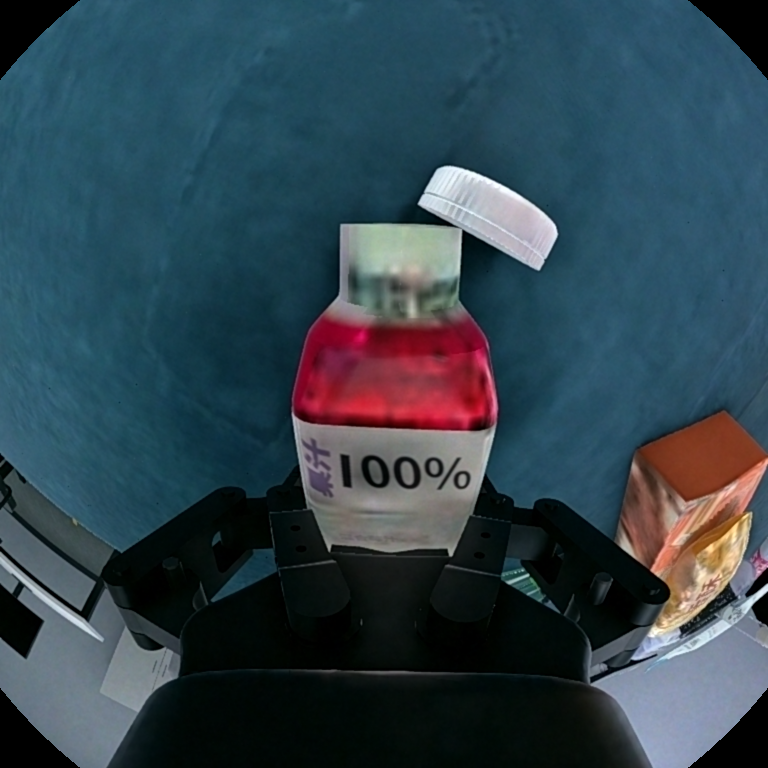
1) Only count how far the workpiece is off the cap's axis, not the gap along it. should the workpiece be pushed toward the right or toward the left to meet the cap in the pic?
toward the right
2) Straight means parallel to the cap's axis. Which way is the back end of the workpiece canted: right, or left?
It's canted right.
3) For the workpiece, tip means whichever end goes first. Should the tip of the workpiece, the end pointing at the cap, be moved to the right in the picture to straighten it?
Yes
